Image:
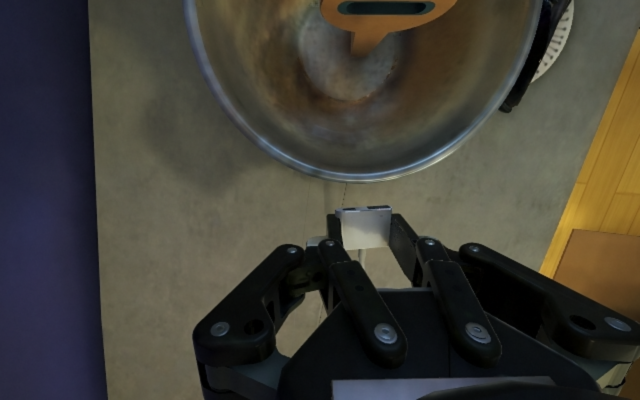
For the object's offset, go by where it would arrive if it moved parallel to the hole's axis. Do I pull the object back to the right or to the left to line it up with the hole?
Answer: right
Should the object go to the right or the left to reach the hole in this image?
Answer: The right
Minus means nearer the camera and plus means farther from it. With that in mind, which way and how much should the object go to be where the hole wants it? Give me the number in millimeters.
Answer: -4.9 mm
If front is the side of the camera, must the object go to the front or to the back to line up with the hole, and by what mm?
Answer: To the front, 4.9 mm.
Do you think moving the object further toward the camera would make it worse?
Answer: No
